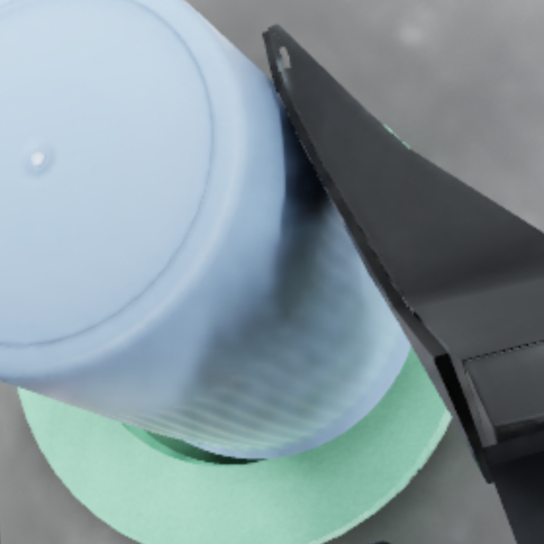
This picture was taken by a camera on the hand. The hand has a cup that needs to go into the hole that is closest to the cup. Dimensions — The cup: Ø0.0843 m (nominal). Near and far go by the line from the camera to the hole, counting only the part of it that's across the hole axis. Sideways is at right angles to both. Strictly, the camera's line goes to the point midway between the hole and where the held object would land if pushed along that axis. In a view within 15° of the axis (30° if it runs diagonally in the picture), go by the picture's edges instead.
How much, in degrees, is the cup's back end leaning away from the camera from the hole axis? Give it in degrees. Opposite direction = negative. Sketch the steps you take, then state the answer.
Leading end at [254, 289]
50 mm back along its center line: [187, 247]
If it were straight, that would be at [186, 246]
The difference has a component of 1.5 px toward the camera
At about 4.53 px/mm, that's 1.5 / 4.53 = 0.3 mm
Its back end leans asin(0.3 / 50) = 0° that way
Answer: 0

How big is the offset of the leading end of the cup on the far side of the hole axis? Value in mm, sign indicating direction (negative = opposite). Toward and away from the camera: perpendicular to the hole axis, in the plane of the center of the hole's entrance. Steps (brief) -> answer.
Leading end at [254, 289], hole at [220, 301]
Gap along the axis ≈ 11.0 mm
Pushed straight in, it lands at [265, 296]
Its miss has a component of 37.2 px toward the camera
Scale that way ≈ 3.43 px/mm
Offset = 37.2 / 3.43 = 10.8 mm
Answer: -10.8

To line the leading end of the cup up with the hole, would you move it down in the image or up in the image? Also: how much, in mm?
7.4 mm down
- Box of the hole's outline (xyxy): [80, 153, 378, 465]
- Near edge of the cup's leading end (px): [402, 368]
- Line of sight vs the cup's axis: 18 deg
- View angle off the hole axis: 21 deg
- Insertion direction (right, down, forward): [0.30, 0.26, 0.92]
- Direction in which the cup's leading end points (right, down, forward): [0.30, 0.26, 0.92]
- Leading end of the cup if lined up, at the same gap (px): [207, 295]
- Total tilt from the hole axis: 0 deg
